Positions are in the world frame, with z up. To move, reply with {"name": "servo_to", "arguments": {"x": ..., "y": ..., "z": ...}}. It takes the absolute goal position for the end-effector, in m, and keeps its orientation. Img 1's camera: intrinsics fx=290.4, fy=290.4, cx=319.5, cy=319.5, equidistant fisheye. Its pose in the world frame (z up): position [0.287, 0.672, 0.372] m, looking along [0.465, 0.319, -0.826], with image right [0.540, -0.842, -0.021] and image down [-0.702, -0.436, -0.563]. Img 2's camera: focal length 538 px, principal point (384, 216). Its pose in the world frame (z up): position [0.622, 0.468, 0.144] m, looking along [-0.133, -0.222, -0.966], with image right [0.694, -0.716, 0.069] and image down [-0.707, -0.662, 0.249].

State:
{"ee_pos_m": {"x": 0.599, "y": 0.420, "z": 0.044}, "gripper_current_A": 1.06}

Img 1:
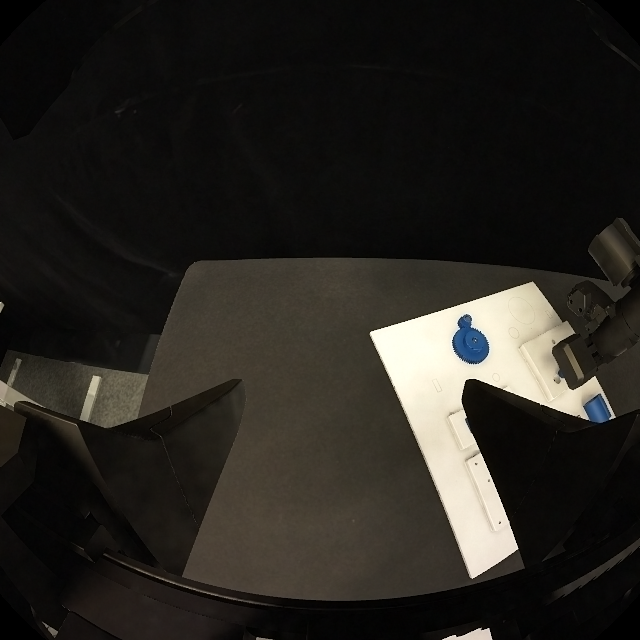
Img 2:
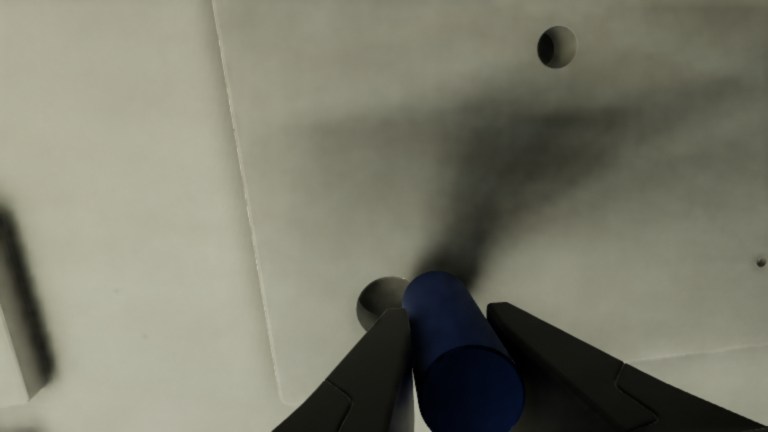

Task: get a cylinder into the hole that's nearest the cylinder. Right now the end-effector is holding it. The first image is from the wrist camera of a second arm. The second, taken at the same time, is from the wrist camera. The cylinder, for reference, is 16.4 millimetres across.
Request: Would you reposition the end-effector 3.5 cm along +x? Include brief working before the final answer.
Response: Now at {"x": 0.599, "y": 0.420, "z": 0.044}
Move by {"x": 0.035, "y": 0.000, "z": 0.000}
x: 0.599 + 0.035 = 0.634
y: 0.420 + 0.000 = 0.420
z: 0.044 + 0.000 = 0.044
Final answer: {"name": "servo_to", "arguments": {"x": 0.634, "y": 0.420, "z": 0.044}}
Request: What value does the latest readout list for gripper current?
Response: 1.06 A
